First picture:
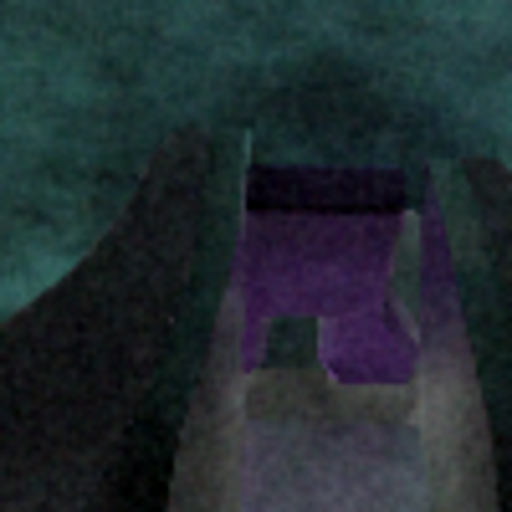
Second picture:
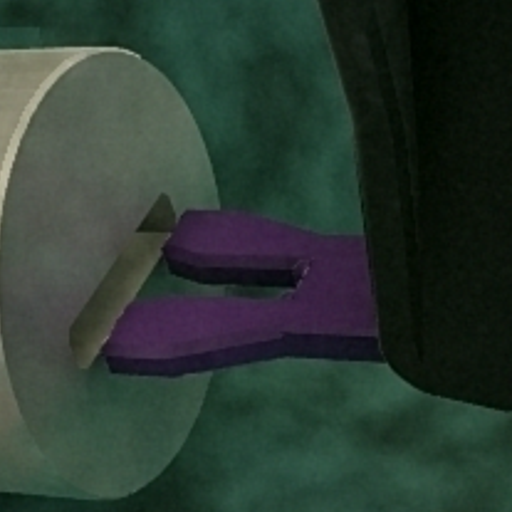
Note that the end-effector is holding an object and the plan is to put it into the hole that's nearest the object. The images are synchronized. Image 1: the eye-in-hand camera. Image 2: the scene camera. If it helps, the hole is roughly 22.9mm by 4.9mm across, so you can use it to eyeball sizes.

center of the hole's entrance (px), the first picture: (305, 395)
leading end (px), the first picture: (289, 367)
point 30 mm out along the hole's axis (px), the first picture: (331, 265)
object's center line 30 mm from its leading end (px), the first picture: (306, 225)
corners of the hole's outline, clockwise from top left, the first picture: (177, 365), (434, 373), (435, 424), (175, 417)
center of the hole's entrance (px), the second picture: (126, 277)
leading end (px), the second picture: (145, 288)
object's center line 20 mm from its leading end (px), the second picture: (338, 296)
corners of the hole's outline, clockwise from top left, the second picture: (165, 186), (179, 227), (82, 376), (64, 334)
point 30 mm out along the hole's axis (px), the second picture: (424, 286)
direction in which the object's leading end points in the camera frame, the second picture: [-0.93, -0.07, 0.35]
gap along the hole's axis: 0.5 mm
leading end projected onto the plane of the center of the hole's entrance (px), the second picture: (140, 288)
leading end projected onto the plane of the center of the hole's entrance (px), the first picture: (288, 369)
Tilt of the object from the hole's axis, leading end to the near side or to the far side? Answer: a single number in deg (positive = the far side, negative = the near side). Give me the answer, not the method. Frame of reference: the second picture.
-1.1
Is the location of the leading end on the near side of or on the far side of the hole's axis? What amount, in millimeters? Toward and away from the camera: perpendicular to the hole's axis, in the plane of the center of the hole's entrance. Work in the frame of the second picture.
far side, 2.8 mm
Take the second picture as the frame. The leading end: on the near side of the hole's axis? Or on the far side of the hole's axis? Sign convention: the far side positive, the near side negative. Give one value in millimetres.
2.8
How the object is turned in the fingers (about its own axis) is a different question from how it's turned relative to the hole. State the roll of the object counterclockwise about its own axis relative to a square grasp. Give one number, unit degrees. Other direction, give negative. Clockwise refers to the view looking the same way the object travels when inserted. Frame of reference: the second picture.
0.8
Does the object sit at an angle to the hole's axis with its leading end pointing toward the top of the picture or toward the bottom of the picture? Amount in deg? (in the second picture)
up, 0.3°
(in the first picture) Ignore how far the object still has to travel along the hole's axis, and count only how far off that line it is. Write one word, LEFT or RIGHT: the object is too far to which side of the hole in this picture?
LEFT
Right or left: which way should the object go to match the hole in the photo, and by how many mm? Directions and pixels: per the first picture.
Right, 1.9 mm
